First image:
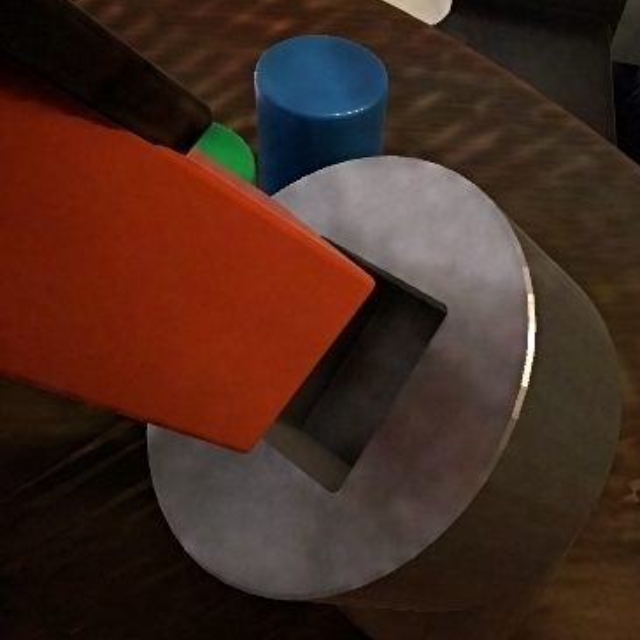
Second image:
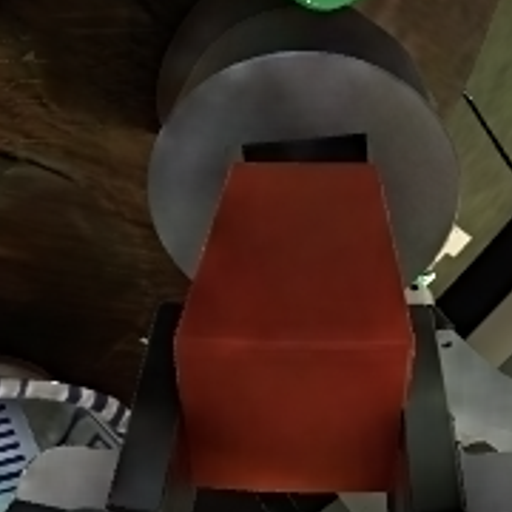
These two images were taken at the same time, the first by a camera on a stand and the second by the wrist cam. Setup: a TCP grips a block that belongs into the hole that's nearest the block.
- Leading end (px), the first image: (265, 320)
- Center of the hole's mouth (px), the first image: (325, 354)
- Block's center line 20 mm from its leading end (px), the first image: (159, 266)
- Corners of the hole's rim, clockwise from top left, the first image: (317, 232), (451, 308), (335, 496), (208, 396)
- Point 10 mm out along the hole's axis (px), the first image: (286, 335)
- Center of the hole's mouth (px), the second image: (303, 203)
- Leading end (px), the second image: (303, 226)
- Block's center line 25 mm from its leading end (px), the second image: (300, 291)
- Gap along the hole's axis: 13 mm
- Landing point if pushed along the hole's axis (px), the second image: (304, 195)
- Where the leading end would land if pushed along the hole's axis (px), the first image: (318, 346)
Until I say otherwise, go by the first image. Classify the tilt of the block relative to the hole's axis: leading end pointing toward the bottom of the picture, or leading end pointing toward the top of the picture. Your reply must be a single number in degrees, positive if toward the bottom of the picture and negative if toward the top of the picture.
0.7
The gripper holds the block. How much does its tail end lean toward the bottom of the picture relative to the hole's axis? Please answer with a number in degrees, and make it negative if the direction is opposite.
-0.7
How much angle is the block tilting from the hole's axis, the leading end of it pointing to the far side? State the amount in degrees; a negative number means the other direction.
-4.8
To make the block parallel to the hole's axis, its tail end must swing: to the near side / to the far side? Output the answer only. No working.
Near side
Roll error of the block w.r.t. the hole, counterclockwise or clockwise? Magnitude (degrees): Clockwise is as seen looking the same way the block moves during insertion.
6.4° clockwise
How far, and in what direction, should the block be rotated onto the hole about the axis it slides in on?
6.4 degrees counterclockwise
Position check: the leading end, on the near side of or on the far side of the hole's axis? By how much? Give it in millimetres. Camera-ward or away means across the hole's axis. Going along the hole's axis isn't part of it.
2 mm to the far side
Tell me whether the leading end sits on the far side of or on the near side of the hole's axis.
Far side
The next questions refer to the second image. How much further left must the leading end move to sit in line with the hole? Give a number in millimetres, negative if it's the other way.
0
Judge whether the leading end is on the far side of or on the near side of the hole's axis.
Near side
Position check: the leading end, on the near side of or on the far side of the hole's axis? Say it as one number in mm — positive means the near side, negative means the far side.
2
